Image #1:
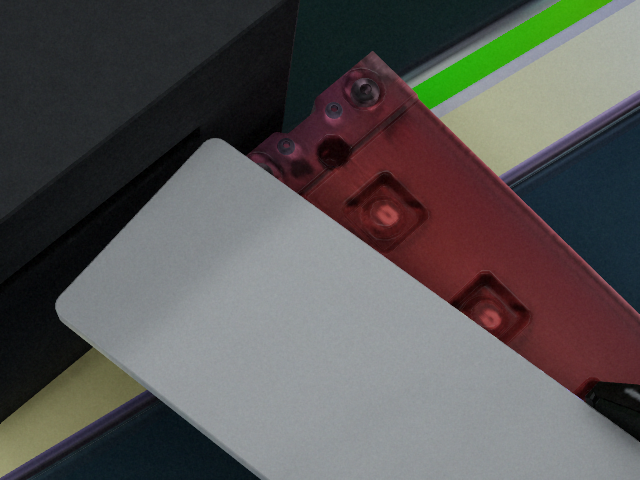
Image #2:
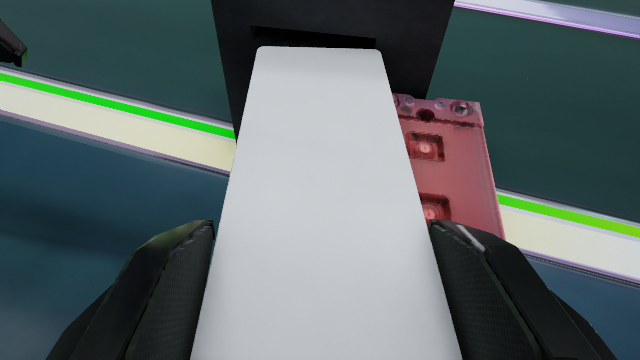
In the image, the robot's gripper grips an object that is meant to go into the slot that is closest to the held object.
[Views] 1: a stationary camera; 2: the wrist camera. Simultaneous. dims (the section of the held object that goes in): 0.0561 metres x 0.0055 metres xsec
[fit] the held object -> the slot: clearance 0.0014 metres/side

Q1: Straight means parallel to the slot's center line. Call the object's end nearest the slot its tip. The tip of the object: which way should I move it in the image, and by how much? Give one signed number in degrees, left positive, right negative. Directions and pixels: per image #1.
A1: -9°
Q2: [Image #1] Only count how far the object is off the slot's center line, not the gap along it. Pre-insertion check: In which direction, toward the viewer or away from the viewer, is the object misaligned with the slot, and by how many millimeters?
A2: Away from the viewer, 3 mm
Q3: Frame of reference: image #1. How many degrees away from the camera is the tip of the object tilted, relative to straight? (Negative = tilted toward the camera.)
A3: 5°
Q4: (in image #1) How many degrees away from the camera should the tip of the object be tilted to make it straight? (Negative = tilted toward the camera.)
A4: -5°
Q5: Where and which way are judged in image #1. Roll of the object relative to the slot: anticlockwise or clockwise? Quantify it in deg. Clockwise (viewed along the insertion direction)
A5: 0 degrees
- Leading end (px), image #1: [133, 221]
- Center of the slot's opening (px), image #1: [102, 210]
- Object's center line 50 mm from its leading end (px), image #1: [304, 350]
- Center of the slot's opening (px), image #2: [312, 39]
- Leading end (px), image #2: [319, 52]
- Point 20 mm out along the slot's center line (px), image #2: [305, 64]
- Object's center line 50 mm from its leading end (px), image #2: [320, 114]
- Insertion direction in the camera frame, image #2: [0.13, -0.76, 0.63]
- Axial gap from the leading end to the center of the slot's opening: 6 mm
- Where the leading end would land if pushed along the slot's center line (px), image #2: [320, 45]
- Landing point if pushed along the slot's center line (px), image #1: [116, 203]
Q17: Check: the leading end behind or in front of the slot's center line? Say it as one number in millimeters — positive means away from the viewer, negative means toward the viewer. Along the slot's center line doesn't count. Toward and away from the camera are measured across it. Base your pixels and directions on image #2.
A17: 2
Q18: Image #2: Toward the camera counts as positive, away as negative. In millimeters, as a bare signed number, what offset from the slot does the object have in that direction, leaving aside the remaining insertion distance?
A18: -2
